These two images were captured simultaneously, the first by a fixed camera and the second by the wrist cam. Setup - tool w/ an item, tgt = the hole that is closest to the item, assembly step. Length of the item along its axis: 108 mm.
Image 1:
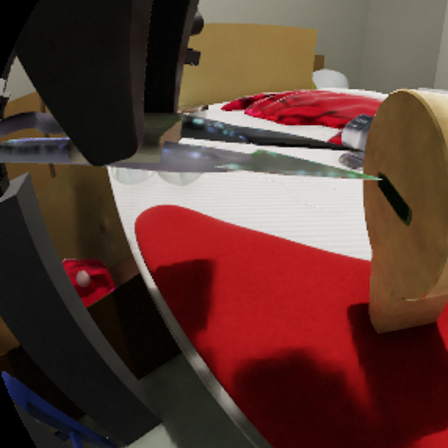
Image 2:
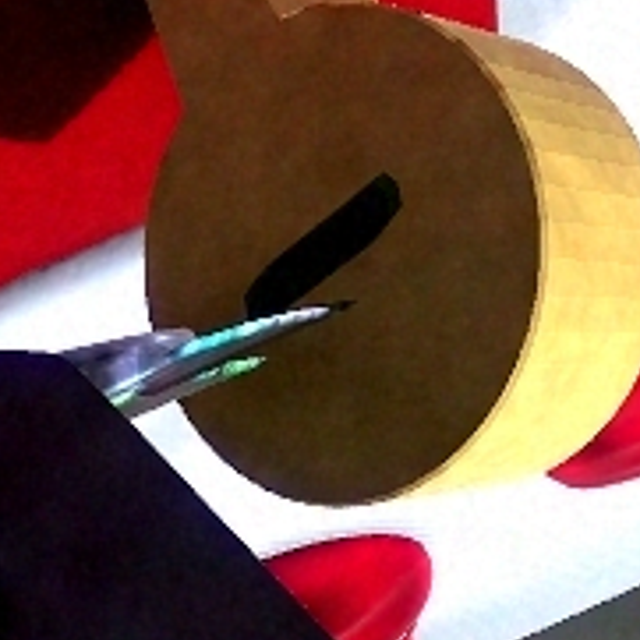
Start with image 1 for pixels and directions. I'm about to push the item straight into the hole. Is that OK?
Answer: No. Tilt the item's back end 9.5° down in the image and 7.6° away from the camera, pivoting on its leading end. Shift the item 7.9 mm down in the image and 4.9 mm away from the camera. Then guide it straight in.
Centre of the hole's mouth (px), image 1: [392, 195]
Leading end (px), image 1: [377, 165]
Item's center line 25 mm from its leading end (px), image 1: [274, 150]
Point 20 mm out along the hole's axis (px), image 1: [317, 200]
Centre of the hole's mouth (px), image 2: [319, 253]
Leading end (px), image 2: [316, 327]
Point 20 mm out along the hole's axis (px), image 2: [198, 245]
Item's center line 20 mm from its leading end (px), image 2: [203, 366]
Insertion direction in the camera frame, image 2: [0.69, 0.03, 0.72]
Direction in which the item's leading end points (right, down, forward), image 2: [0.62, -0.17, 0.76]
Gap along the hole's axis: 5.8 mm
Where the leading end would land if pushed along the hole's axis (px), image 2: [349, 327]
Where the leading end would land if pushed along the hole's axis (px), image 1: [398, 165]
